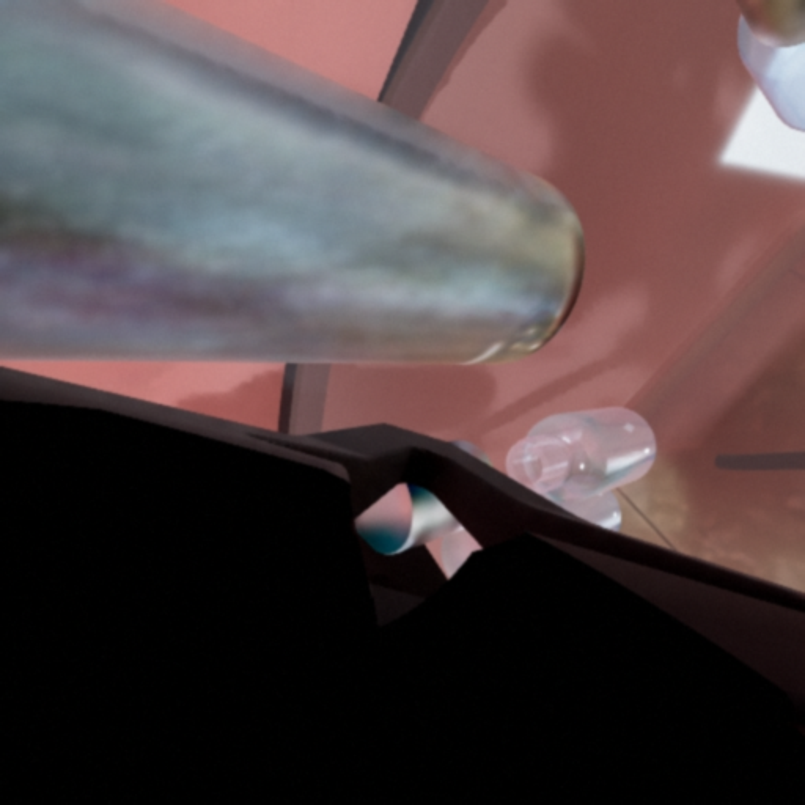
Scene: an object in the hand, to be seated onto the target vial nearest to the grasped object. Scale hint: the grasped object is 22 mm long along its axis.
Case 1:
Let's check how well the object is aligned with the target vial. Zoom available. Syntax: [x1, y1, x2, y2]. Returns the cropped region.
[260, 370, 580, 690]
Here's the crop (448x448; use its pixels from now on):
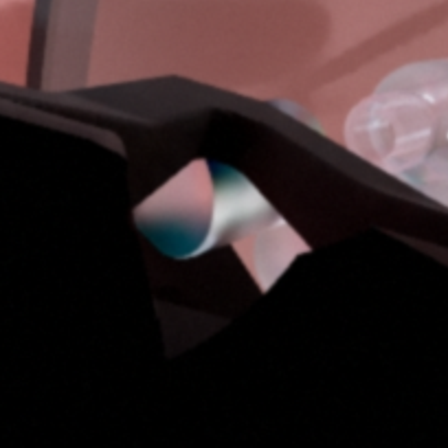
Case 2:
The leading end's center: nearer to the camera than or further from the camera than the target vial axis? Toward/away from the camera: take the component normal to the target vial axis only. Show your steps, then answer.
Leading end at (284, 158), target vial at (373, 135)
Gap along the axis ≈ 29.6 mm
Pushed straight on, it lands at (397, 130)
Its miss has a component of 24.6 px nearer to the camera
Scale that way ≈ 5.08 px/mm
Offset = 24.6 / 5.08 = 4.8 mm
So: Nearer
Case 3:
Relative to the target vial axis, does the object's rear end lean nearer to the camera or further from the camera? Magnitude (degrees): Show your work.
If it were straight, the object would be seen about 41° from end-on
It's seen about 41° from end-on
Its rear end leans 41 - 41 = 0°
So: 0°
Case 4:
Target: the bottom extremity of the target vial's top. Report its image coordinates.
(383, 171)
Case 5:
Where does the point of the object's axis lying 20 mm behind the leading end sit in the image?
(176, 185)
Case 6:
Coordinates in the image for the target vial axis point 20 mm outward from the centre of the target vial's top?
(300, 153)
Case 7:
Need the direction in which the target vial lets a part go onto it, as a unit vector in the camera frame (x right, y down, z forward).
[0.72, -0.05, 0.69]
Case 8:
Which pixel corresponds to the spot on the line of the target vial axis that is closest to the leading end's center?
(259, 163)
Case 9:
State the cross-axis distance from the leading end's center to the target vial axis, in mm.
4.8 mm
